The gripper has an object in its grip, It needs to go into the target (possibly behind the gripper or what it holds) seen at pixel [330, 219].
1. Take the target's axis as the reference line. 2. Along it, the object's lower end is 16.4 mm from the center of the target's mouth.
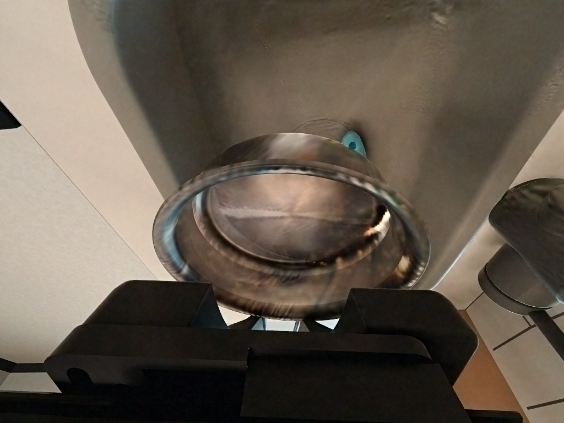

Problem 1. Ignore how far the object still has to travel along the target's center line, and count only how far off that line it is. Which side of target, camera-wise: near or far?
Near.
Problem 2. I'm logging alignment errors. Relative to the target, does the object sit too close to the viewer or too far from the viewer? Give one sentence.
It sits too close to the viewer.
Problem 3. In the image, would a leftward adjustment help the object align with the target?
No
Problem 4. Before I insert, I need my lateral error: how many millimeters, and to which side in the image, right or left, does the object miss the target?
20.6 mm, left
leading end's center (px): [289, 215]
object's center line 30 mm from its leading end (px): [284, 271]
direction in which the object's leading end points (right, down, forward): [0.09, -0.70, 0.71]
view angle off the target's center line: 46 deg
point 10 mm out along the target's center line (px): [332, 232]
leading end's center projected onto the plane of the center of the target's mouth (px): [289, 193]
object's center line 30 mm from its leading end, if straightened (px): [290, 270]
